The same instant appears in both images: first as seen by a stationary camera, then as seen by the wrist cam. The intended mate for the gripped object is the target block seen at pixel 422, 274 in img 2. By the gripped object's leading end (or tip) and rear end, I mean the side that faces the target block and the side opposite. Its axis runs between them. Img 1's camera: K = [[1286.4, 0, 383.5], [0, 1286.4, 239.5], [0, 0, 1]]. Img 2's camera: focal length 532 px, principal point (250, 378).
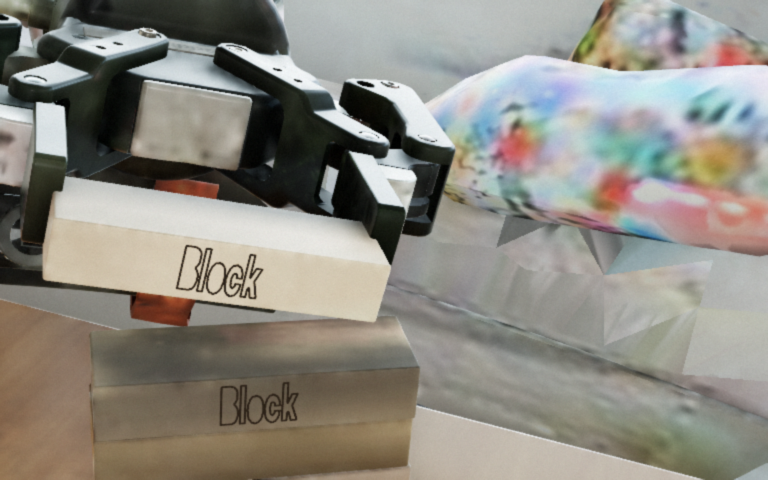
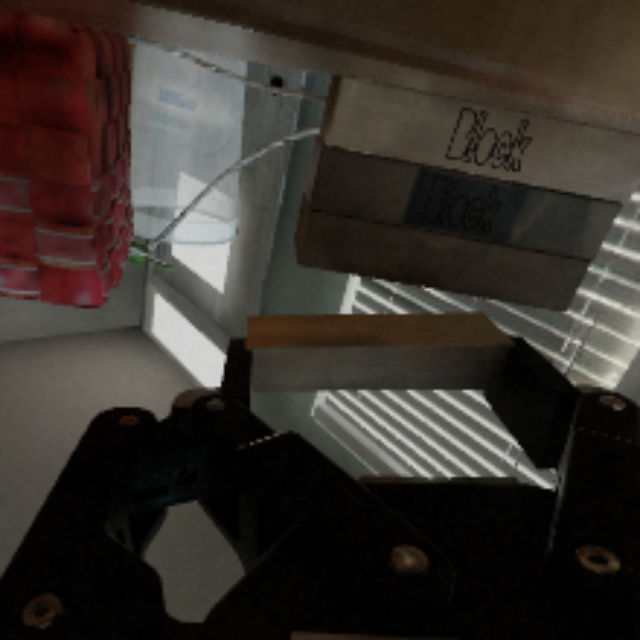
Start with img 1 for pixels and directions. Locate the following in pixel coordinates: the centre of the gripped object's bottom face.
(209, 278)

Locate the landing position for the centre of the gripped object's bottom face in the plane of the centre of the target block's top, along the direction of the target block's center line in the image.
(208, 344)

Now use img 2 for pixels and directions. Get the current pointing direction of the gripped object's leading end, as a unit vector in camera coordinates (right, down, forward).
[-0.02, -0.88, -0.47]

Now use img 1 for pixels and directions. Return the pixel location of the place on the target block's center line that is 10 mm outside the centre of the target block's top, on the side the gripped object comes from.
(255, 311)

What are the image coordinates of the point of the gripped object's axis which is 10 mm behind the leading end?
(218, 239)

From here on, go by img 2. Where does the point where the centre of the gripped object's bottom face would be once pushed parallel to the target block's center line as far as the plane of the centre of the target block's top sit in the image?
(389, 272)

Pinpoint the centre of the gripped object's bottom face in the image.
(371, 328)

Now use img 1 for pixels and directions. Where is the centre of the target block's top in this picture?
(254, 348)

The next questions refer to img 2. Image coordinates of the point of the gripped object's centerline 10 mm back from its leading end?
(368, 358)

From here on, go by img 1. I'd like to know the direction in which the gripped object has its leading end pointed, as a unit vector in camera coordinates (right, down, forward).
[-0.26, 0.89, 0.37]

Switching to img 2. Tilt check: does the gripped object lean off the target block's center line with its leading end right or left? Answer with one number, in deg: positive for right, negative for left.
-11.3

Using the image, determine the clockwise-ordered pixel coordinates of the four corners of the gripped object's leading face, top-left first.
(247, 314), (484, 311), (516, 343), (244, 347)

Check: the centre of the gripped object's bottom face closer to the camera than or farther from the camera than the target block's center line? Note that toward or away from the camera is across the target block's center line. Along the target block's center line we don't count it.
Closer
